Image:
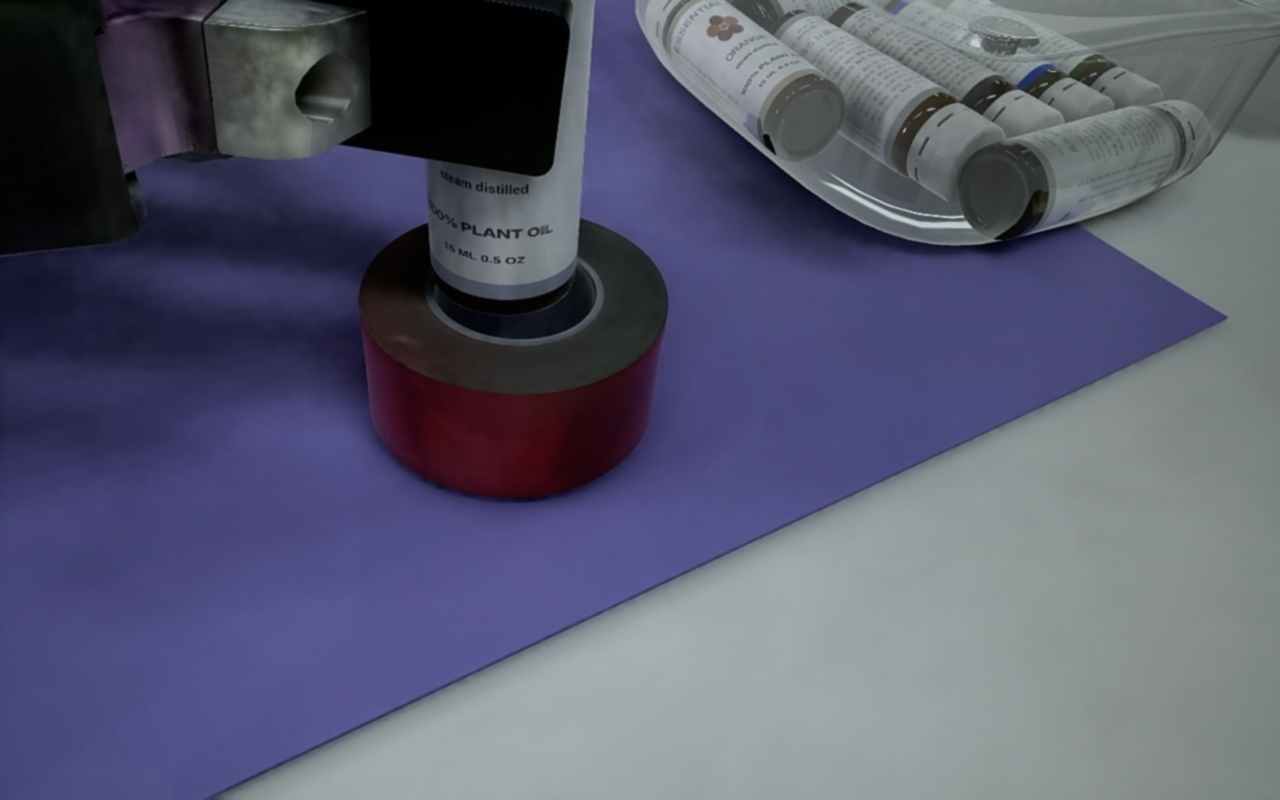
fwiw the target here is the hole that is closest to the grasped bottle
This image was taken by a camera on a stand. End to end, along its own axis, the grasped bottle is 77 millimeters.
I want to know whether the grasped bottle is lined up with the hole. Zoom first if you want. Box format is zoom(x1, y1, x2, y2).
zoom(330, 70, 630, 370)
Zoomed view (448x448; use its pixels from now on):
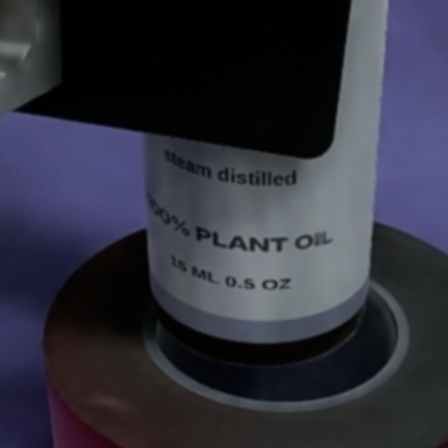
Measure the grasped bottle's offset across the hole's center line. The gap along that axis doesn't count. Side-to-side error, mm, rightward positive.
-1.7 mm
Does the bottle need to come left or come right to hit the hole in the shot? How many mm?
Right, 1.7 mm
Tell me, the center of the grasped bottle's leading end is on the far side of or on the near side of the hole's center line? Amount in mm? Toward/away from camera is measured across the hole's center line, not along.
0.0 mm
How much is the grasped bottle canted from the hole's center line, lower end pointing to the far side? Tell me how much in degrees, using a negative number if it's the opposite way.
-1
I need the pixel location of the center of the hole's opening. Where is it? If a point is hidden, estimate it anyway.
(276,326)
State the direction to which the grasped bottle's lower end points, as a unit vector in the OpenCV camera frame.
[-0.11, 0.73, 0.67]
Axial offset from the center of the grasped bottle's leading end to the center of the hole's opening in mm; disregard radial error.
2.4 mm
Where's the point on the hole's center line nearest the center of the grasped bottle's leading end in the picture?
(276,309)
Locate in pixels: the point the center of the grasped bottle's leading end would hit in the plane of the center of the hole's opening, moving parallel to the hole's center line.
(260,326)
